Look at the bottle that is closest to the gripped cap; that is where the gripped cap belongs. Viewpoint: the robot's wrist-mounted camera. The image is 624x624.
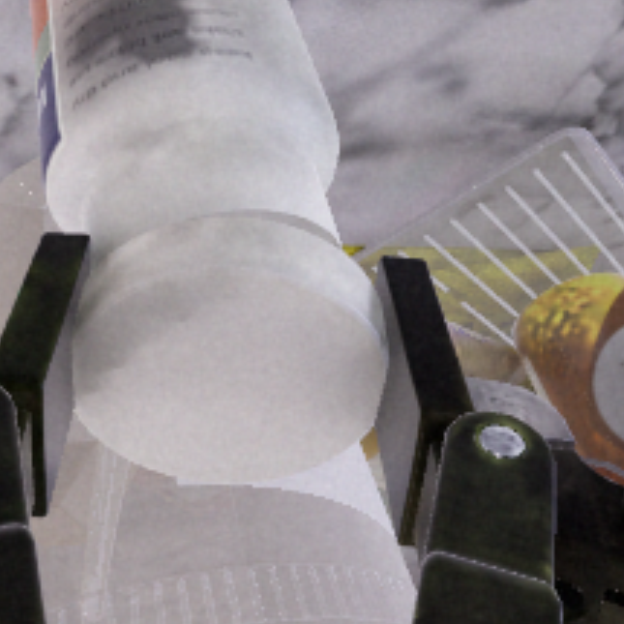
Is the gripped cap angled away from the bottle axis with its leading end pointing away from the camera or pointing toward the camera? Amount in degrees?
away, 11 degrees
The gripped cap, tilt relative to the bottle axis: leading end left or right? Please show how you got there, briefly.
Leading end at [228, 332]
10 mm back along its center line: [227, 385]
If it were straight, that would be at [241, 390]
The difference has a component of 12.4 px left
At about 6.97 px/mm, that's 12.4 / 6.97 = 1.8 mm
Its tail end leans asin(1.8 / 10) = 10° that way, so its leading end points right
=> right
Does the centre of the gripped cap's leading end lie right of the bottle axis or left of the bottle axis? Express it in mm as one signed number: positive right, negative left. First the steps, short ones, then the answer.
Leading end at [228, 332], bottle at [220, 294]
Gap along the axis ≈ 7.2 mm
Pushed straight on, it lands at [220, 292]
Its miss has a component of 0.0 px left
Scale that way ≈ 6.38 px/mm
Offset = 0.0 / 6.38 = 0.0 mm
=> 0.0
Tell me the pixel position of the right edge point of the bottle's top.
[347, 266]
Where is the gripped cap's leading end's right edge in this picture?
[384, 318]
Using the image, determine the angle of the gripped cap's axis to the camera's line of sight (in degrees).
48 degrees
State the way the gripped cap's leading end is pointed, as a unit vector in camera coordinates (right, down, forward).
[0.02, -0.57, 0.82]
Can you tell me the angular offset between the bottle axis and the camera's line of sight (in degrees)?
56 degrees
